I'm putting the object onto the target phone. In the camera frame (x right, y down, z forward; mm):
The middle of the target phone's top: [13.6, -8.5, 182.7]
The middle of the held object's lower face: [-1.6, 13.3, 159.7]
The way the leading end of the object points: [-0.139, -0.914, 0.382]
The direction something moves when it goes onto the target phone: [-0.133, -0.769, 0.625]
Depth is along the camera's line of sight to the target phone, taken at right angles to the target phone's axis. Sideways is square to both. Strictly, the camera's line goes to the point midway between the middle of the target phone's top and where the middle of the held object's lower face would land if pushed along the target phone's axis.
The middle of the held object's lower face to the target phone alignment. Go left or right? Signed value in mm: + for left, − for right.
-18.4
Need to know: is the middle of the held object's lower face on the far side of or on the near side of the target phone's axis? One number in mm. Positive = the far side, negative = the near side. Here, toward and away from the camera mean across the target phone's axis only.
-6.8
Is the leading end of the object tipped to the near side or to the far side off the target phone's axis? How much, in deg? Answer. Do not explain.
near side, 16 degrees
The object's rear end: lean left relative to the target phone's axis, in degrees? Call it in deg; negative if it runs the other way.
2
